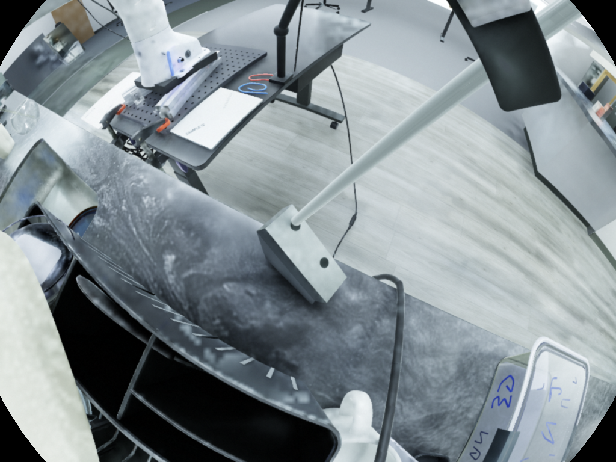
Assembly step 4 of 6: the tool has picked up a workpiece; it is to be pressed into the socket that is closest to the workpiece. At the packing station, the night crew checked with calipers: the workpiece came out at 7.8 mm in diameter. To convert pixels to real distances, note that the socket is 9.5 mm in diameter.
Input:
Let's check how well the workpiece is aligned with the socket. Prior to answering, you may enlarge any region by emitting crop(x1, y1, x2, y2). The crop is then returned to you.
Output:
crop(250, 180, 350, 280)
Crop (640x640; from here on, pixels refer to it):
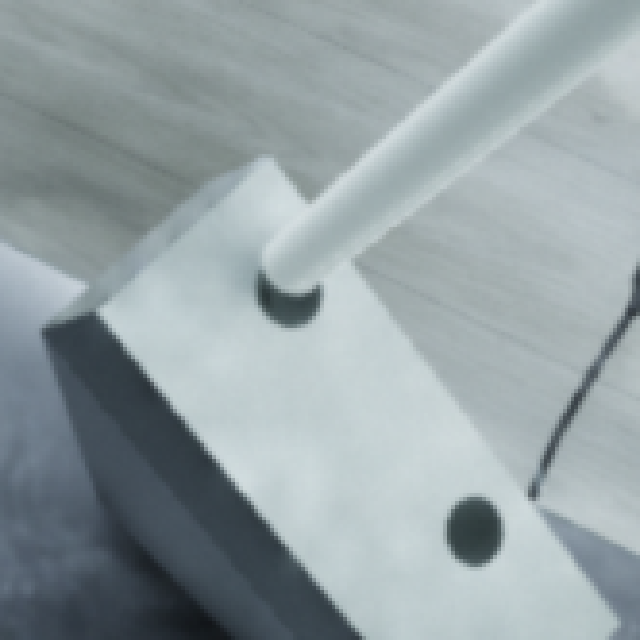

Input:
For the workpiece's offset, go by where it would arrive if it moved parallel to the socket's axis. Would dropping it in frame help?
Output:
Yes

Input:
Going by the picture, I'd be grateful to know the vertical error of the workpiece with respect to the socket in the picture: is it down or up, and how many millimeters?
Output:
Up, 3.0 mm

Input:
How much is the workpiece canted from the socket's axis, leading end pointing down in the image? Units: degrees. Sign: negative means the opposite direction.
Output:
+10

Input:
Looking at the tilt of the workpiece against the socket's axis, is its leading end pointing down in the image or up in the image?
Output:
Down

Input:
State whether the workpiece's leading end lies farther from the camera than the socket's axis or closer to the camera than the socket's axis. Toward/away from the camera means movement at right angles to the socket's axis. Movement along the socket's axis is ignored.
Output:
Closer

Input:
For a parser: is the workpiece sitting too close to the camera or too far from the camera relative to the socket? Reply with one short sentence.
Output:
It is too close to the camera.

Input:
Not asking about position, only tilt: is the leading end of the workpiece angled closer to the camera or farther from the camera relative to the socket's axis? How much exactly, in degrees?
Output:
5° farther

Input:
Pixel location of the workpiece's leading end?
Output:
(292, 264)

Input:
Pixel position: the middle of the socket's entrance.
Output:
(289, 290)

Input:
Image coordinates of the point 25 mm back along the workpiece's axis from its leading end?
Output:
(373, 196)

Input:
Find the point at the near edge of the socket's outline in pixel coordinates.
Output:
(258, 300)

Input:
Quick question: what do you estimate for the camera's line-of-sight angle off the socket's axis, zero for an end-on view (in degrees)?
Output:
30

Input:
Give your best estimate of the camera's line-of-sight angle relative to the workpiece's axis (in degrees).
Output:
27

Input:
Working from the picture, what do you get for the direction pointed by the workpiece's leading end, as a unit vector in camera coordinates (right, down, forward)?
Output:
[-0.40, 0.26, 0.88]

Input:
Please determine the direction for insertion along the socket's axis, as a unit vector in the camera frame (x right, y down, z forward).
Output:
[-0.52, 0.12, 0.84]

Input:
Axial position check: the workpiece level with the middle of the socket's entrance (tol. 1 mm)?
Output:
No

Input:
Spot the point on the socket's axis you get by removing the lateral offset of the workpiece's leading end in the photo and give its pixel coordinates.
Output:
(308, 285)

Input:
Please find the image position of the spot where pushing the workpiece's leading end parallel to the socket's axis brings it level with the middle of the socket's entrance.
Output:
(274, 269)
